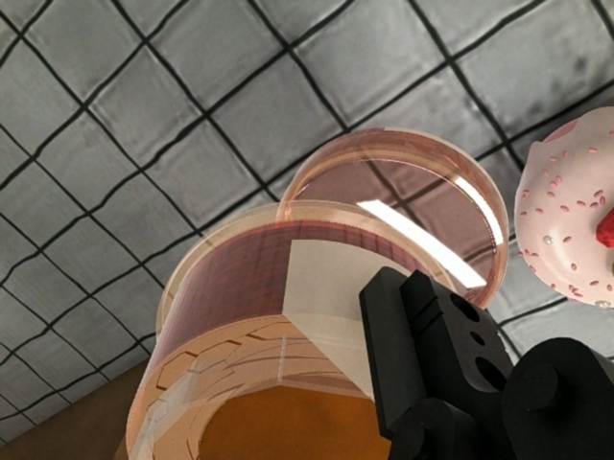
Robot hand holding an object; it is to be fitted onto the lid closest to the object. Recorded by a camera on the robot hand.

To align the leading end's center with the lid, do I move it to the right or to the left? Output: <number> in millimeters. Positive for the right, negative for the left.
13.3

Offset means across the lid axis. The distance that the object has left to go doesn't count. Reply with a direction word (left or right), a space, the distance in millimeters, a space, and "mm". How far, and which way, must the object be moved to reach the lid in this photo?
right 13.3 mm

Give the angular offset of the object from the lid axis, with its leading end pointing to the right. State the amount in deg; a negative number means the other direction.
-11.4

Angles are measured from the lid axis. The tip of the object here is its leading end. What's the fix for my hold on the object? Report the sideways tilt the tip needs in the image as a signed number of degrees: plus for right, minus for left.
11.4°

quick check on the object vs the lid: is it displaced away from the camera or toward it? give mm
away from the camera, 8.2 mm

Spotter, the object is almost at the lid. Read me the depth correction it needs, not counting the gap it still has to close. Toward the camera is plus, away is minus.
+8.2 mm

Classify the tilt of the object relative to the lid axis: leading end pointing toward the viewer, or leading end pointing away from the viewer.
away

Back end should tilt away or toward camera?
away
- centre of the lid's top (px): (384, 256)
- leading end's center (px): (310, 332)
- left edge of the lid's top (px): (275, 219)
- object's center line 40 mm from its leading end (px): (304, 442)
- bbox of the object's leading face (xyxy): [165, 197, 460, 440]
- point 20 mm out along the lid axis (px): (373, 294)
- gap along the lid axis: 35.1 mm
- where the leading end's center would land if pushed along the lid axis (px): (338, 262)
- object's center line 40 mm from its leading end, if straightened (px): (264, 450)
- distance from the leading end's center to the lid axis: 15.6 mm
